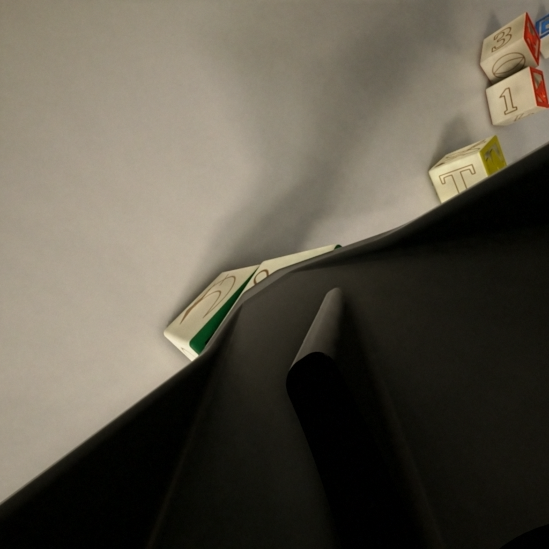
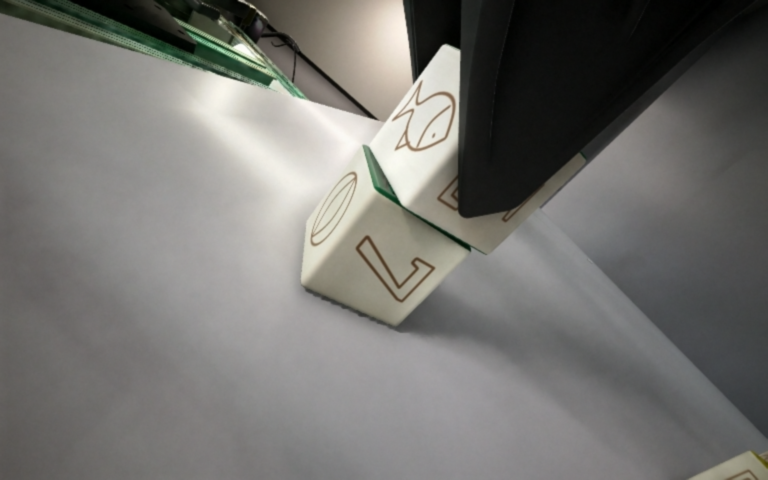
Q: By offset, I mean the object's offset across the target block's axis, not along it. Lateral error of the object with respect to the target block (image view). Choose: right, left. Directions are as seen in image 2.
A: Right
